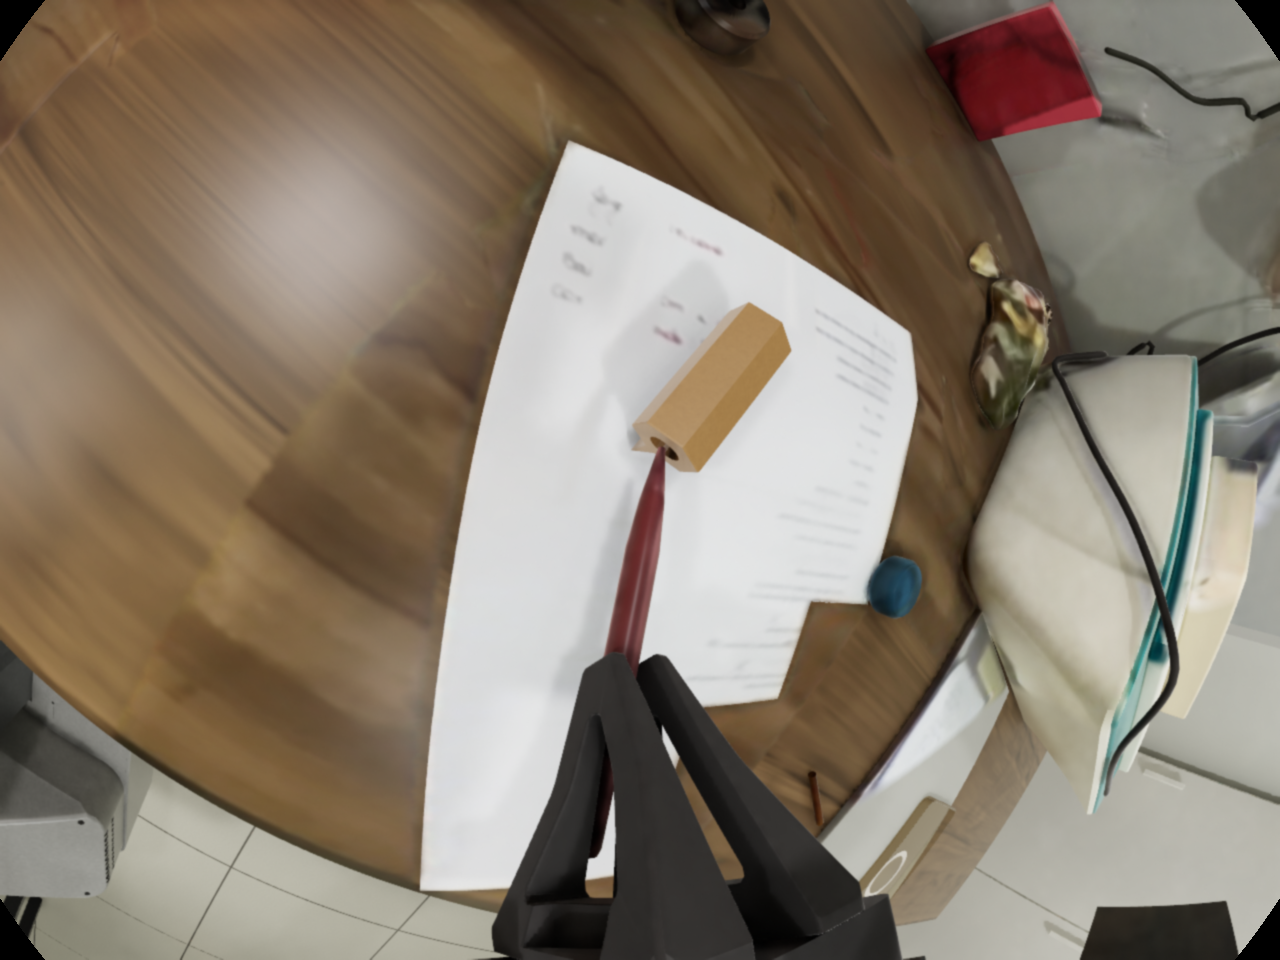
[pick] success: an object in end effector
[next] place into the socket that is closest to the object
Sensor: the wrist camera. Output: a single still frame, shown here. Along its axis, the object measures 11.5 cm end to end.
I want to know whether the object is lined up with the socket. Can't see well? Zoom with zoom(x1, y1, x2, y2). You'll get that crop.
zoom(580, 400, 730, 550)
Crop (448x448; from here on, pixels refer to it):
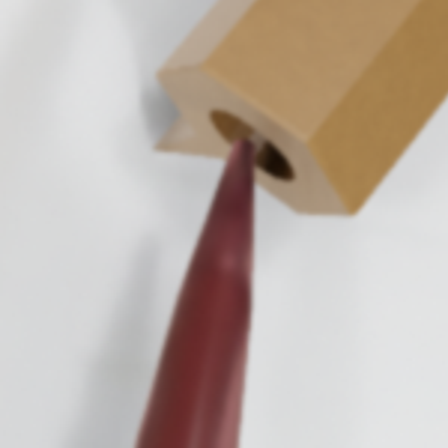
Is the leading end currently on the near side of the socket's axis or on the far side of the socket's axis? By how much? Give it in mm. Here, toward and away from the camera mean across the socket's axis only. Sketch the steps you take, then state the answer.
Leading end at (245, 137), socket at (251, 145)
Gap along the axis ≈ 1.6 mm
Pushed straight in, it lands at (255, 125)
Its miss has a component of 18.0 px to the near side
Scale that way ≈ 2.98 px/mm
Offset = 18.0 / 2.98 = 6.0 mm
So: 6.0 mm to the near side
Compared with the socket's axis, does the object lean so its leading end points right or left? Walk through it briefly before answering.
Leading end at (245, 137)
20 mm back along its center line: (206, 343)
If it were straight, that would be at (111, 302)
The difference has a component of 99.6 px right
At about 11.07 px/mm, that's 99.6 / 11.07 = 9.0 mm
Its back end leans asin(9.0 / 20) = 27° that way, so its leading end points left
So: Left
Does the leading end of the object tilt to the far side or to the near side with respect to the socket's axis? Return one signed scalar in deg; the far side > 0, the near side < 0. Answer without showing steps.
6
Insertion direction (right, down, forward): [0.62, -0.76, 0.21]
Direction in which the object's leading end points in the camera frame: [0.19, -0.94, 0.27]
